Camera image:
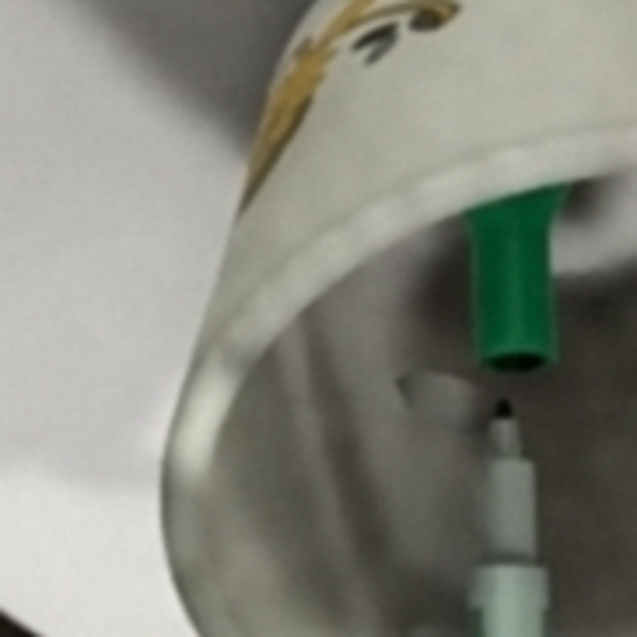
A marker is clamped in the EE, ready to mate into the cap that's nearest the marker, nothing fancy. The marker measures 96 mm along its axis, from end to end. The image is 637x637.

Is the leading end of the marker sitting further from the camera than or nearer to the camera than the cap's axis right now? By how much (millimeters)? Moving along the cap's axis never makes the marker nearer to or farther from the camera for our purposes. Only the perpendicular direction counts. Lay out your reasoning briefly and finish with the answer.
Leading end at (503, 398), cap at (516, 361)
Gap along the axis ≈ 6.0 mm
Pushed straight in, it lands at (501, 352)
Its miss has a component of 9.4 px nearer to the camera
Scale that way ≈ 2.67 px/mm
Offset = 9.4 / 2.67 = 3.5 mm
So: 3.5 mm nearer
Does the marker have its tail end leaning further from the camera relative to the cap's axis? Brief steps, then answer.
If it were straight, the marker would be seen about 72° from end-on
It's seen about 76° from end-on
Its tail end leans 76 - 72 = 4° further from the camera, so its leading end points nearer to the camera
So: yes
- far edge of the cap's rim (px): (517, 371)
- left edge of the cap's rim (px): (488, 362)
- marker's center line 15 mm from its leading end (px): (506, 517)
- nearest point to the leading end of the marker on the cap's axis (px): (518, 406)
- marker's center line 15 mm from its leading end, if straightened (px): (507, 515)
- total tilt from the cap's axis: 5°
